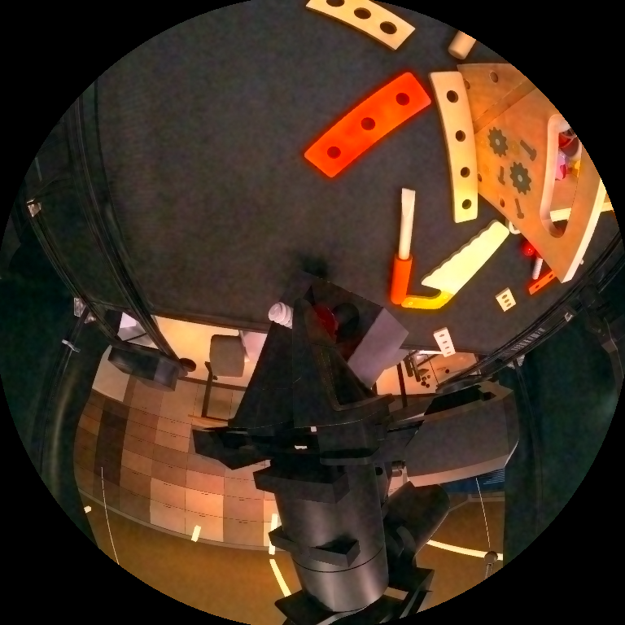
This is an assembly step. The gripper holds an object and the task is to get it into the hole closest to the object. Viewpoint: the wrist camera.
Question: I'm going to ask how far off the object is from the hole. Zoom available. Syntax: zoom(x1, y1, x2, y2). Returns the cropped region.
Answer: zoom(240, 280, 380, 420)
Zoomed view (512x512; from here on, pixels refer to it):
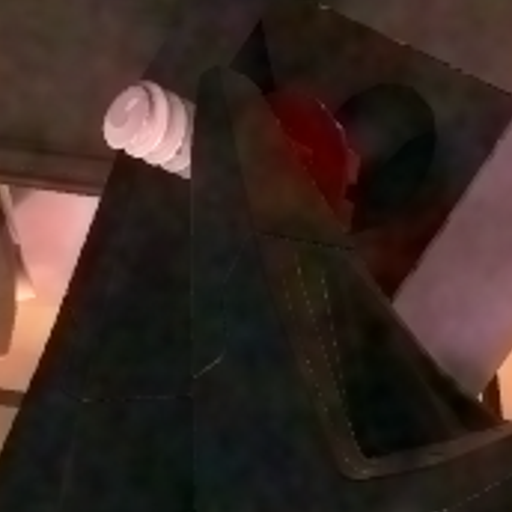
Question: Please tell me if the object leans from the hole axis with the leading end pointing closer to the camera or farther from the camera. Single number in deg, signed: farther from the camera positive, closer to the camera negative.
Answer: 12
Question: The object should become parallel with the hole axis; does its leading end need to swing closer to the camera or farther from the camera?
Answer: Closer
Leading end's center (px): x=303, y=193
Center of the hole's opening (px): x=366, y=156
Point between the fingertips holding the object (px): x=195, y=85
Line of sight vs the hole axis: 46°
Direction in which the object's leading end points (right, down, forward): [0.59, 0.32, 0.74]
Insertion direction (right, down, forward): [0.68, 0.43, 0.59]
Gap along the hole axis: 12.7 mm
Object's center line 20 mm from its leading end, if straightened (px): x=230, y=151
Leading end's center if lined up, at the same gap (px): x=327, y=130
